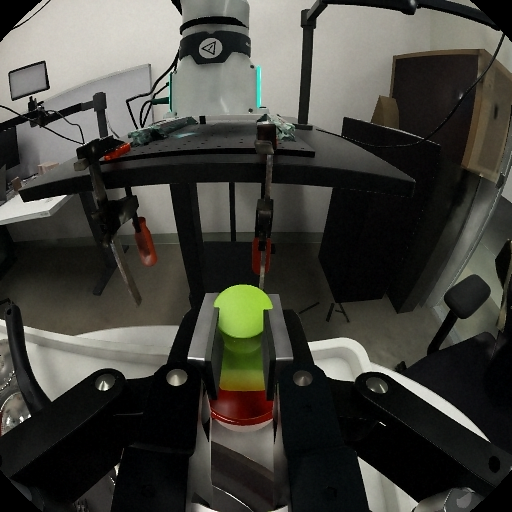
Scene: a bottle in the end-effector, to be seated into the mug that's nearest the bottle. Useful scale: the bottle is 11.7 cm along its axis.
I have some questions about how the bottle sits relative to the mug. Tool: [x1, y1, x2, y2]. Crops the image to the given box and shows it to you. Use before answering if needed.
[60, 170, 370, 480]
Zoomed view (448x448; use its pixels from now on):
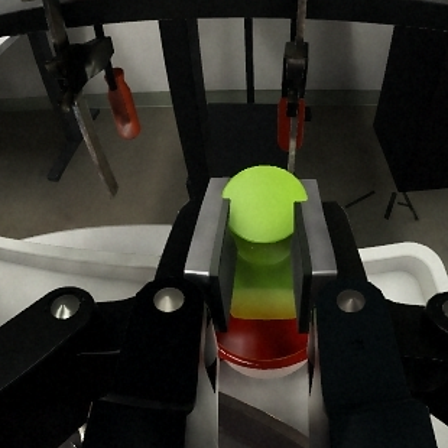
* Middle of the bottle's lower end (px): (266, 295)
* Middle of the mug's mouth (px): (265, 292)
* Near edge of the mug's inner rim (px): (268, 360)
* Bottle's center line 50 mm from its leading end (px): (265, 273)
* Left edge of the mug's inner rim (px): (194, 292)
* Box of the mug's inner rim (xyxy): [194, 234, 335, 360]
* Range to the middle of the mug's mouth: 19.9 cm
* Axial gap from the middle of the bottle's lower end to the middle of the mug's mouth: 6.2 mm
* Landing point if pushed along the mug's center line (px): (266, 299)
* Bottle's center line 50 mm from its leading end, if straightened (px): (264, 251)
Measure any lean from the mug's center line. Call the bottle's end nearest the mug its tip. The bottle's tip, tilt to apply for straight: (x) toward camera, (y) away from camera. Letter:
x
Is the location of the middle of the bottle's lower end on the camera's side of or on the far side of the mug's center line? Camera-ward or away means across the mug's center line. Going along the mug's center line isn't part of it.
Camera's side
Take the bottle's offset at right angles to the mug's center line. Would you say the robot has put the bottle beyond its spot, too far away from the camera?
No
